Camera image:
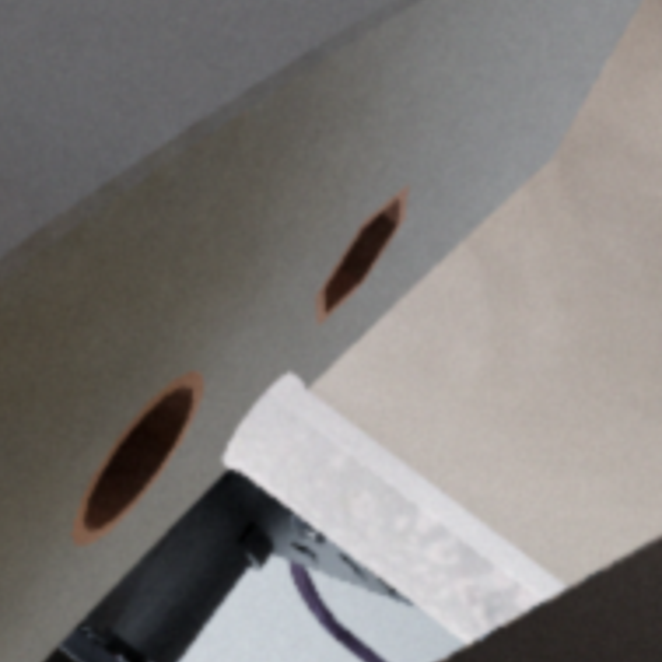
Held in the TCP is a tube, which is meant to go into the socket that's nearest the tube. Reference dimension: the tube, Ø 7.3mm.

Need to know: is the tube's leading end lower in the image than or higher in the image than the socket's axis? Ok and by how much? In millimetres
Higher, 6.5 mm
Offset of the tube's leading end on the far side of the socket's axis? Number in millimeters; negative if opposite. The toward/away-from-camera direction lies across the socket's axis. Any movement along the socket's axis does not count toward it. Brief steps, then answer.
Leading end at (258,418), socket at (139,459)
Gap along the axis ≈ 3.8 mm
Pushed straight in, it lands at (212,385)
Its miss has a component of 16.0 px farther from the camera
Scale that way ≈ 4.0 px/mm
Offset = 16.0 / 4.0 = 4.0 mm
Final answer: +4.0
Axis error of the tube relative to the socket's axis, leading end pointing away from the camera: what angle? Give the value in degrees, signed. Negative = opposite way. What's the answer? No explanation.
-2
